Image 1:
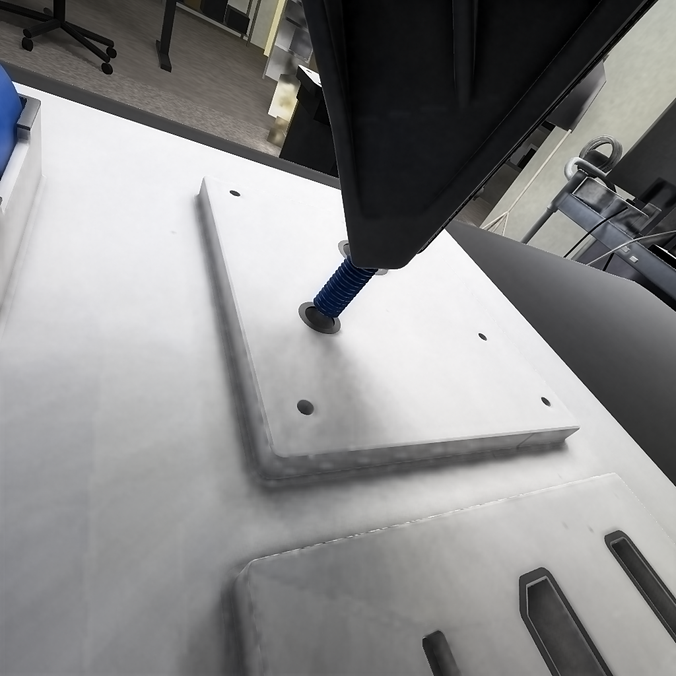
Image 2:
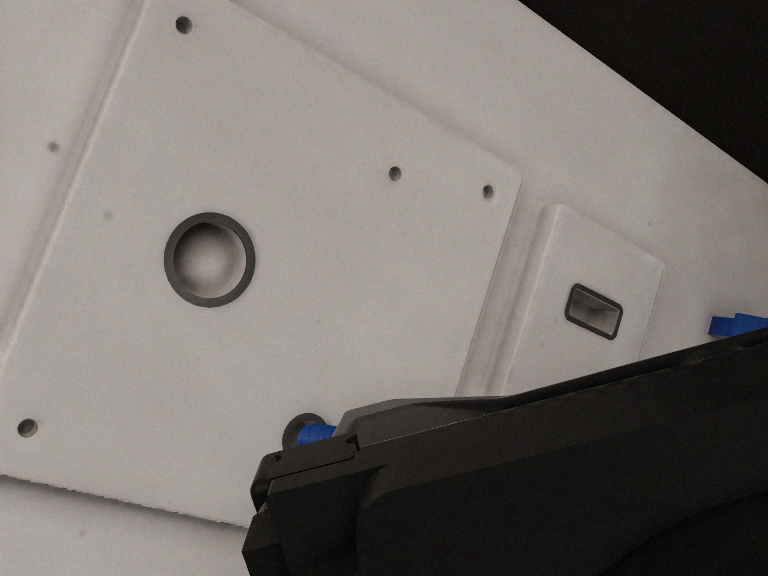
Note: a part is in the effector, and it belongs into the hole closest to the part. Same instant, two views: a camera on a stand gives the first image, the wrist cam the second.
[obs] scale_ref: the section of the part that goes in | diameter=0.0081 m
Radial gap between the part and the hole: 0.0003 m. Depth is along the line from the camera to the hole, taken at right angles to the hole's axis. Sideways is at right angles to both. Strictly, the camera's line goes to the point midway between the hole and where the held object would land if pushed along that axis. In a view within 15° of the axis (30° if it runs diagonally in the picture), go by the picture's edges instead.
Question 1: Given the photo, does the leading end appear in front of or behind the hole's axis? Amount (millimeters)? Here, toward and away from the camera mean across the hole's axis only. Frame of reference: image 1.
Behind, 0.4 mm
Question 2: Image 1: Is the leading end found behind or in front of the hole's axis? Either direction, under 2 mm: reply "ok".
ok
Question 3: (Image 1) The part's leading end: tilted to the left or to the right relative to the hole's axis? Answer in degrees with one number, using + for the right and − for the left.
-9
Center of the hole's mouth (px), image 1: (320, 317)
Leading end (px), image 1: (325, 307)
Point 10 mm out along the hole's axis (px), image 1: (335, 289)
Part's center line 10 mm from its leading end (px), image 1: (347, 281)
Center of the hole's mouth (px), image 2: (305, 438)
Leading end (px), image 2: (311, 440)
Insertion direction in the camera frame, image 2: [-0.53, -0.05, 0.85]
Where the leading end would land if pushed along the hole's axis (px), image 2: (305, 437)
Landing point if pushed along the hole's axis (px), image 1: (320, 316)
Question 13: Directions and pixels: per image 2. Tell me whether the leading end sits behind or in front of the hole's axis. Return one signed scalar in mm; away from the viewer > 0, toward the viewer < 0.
-0.3
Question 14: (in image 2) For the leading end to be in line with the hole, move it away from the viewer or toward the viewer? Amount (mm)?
Away, 0.3 mm
